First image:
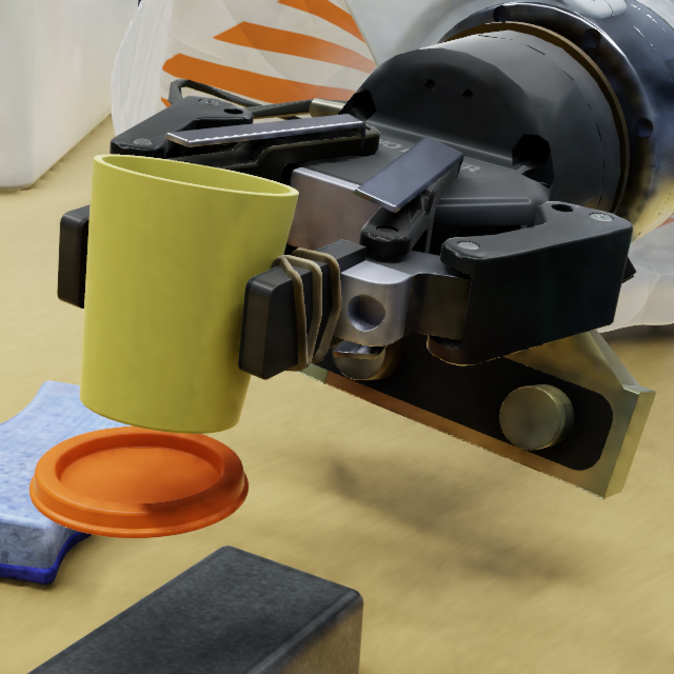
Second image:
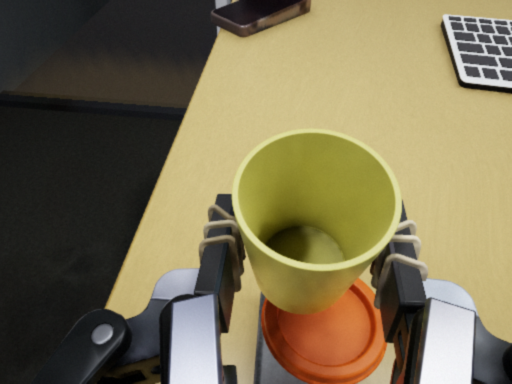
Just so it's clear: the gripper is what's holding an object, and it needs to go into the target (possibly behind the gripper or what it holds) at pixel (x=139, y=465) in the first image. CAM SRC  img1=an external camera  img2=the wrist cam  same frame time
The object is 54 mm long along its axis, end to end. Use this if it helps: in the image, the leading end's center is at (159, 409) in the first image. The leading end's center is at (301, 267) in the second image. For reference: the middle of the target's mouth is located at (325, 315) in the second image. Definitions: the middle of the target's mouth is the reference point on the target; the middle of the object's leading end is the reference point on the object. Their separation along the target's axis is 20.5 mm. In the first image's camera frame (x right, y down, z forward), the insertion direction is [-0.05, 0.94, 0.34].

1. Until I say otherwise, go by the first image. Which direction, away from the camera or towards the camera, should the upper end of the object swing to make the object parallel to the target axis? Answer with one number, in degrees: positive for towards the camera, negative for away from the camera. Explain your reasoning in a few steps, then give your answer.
If it were straight, the object would be seen about 67° from end-on
It's seen about 75° from end-on
Its upper end leans 75 - 67 = 8° away from the camera, so its leading end points towards the camera
Answer: 8
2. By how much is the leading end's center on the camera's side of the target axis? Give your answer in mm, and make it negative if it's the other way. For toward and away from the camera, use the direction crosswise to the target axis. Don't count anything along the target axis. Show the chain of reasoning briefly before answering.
The first image: leading end at (159, 409), target at (139, 465)
The second image: leading end at (301, 267), target at (325, 315)
Let g be the gap along the axis, d the offset away from the first image's camera, and s the offset to the right in the first image
s ≈ 4.5 mm
In the first image it looks 12.5 mm out along the axis: 0.9 g + 0.43 d = 12.5
In the second image it looks -14.2 mm across the axis (right is positive): 0.84 d - 0.54 s = -14.2
Solving: g = 20.6 mm, d = -14.0 mm
Answer: 14.0
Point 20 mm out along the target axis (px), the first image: (140, 388)
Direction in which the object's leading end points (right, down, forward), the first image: [-0.18, 0.96, 0.19]
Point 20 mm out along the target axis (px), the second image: (334, 289)
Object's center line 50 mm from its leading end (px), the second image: (314, 198)
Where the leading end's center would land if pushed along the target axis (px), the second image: (296, 294)
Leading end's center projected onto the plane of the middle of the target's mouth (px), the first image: (158, 491)
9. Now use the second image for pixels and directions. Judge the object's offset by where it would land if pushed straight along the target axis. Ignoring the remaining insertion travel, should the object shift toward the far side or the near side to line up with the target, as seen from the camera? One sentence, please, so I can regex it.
It should shift toward the near side.
